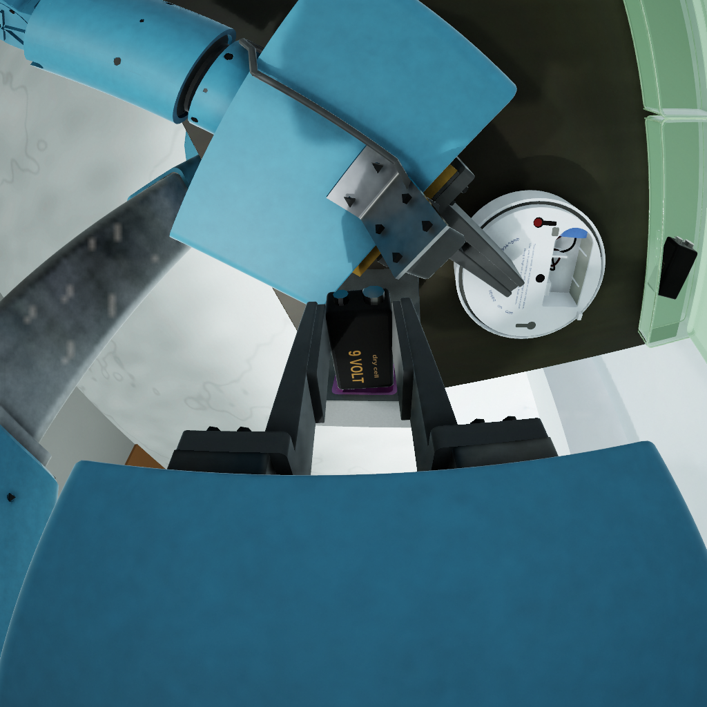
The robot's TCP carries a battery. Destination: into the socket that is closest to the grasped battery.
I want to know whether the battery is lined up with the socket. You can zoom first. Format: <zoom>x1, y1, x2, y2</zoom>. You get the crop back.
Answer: <zoom>280, 250, 460, 430</zoom>
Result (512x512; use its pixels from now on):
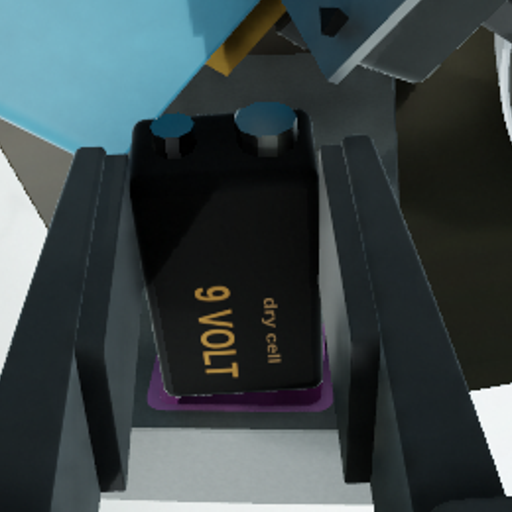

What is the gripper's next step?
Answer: Swing the battery's rear end 4° to the far side, pivoting on its leading end. Roll it 7° clockwise, as seen from its rear end. Then push it straight in.

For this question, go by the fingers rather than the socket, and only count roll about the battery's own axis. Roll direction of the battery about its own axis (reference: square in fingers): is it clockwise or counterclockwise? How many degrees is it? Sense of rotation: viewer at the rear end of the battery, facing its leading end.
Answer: 0°

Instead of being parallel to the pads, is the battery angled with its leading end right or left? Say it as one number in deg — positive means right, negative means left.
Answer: 2

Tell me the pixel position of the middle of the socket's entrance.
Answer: (243, 365)

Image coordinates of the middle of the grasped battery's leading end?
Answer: (243, 359)

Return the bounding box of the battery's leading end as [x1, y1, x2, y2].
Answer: [165, 318, 323, 402]

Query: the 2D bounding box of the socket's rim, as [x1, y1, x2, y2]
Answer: [157, 328, 325, 405]

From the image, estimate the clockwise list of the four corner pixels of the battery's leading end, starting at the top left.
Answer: (167, 327), (316, 318), (323, 392), (165, 402)

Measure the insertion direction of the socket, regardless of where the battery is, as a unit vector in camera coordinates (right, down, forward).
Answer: [0.12, 0.74, 0.66]

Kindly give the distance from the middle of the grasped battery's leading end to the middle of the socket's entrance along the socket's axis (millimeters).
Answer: 2 mm

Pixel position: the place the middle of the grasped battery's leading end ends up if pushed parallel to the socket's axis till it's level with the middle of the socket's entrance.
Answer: (243, 365)

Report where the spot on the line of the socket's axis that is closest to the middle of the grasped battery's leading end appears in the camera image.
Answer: (242, 359)
